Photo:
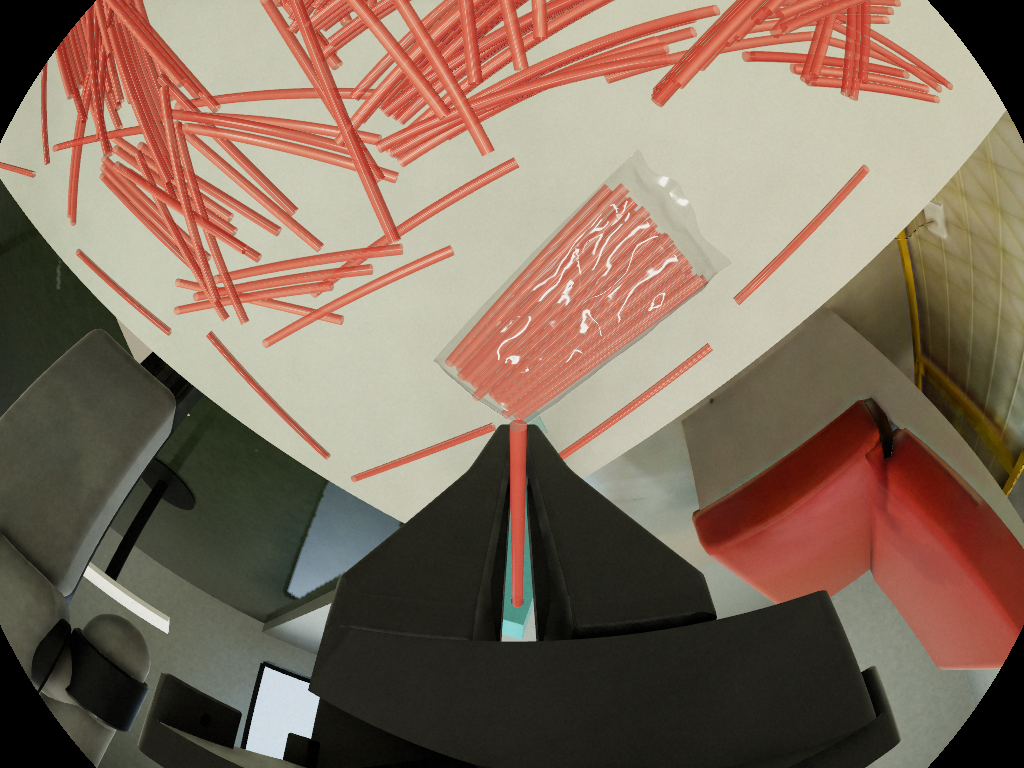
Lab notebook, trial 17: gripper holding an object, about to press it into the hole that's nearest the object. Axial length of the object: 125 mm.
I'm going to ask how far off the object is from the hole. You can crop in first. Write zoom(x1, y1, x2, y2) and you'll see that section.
zoom(460, 550, 560, 650)
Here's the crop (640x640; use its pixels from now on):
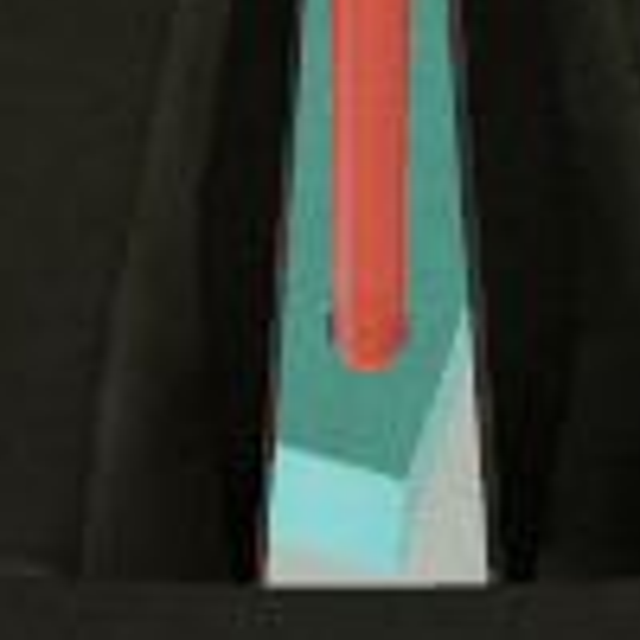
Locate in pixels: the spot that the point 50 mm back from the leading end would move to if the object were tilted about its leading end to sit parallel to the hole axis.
(379, 64)
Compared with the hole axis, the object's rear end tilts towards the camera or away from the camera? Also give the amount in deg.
Away, 1°
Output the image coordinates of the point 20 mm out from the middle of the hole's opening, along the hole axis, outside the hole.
(371, 233)
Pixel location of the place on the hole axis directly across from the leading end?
(368, 313)
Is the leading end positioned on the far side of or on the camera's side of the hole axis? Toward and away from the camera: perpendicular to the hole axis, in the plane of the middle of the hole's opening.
Camera's side
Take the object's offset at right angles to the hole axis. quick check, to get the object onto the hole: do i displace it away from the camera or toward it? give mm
away from the camera, 2.4 mm
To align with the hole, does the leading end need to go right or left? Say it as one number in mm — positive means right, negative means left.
-0.1
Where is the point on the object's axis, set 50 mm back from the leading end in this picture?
(369, 50)
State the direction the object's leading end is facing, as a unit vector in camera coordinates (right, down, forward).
[0.01, 0.82, 0.57]
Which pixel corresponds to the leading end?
(368, 338)
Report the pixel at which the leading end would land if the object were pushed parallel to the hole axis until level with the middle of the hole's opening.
(368, 352)
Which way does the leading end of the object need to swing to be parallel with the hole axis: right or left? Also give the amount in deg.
Left, 1°
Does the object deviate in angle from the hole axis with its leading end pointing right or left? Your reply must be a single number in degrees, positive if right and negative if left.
1
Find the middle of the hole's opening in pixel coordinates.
(367, 327)
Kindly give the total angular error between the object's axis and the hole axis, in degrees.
1°
